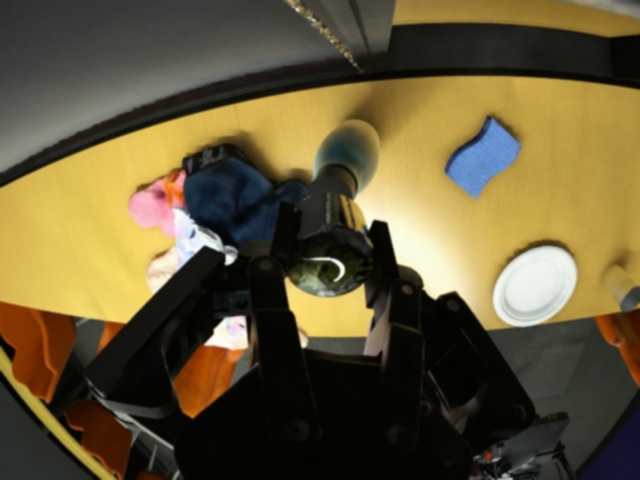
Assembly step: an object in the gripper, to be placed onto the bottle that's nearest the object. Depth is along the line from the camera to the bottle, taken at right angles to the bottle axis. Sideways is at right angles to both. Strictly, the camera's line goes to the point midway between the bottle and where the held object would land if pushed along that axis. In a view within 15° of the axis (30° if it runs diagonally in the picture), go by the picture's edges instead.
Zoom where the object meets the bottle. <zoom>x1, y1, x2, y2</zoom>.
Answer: <zoom>250, 110, 470, 330</zoom>
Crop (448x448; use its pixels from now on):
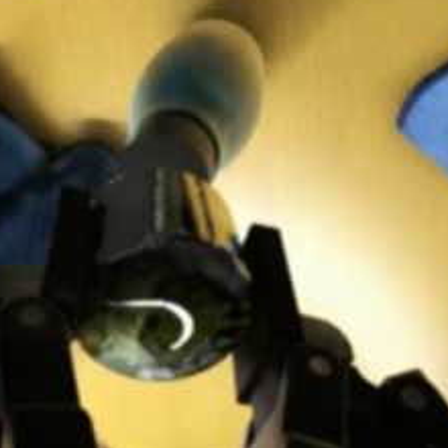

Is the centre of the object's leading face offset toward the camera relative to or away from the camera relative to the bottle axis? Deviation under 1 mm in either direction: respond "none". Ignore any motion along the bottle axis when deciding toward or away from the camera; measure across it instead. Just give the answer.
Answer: toward

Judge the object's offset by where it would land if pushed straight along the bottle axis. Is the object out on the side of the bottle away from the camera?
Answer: No

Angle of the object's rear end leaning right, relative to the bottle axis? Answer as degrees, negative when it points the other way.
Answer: 15

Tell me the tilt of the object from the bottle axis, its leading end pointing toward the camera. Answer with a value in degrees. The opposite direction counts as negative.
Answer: 3

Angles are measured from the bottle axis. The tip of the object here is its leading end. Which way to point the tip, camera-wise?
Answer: Away from the camera.
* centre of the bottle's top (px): (161, 180)
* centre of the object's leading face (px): (154, 239)
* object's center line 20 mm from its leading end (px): (160, 289)
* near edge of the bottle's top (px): (179, 137)
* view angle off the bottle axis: 21 degrees
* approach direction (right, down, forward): [0.18, -0.43, 0.88]
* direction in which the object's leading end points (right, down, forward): [-0.05, -0.56, 0.82]
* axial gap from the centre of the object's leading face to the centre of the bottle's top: 74.4 mm
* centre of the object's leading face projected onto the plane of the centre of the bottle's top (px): (189, 152)
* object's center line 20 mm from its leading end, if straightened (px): (139, 277)
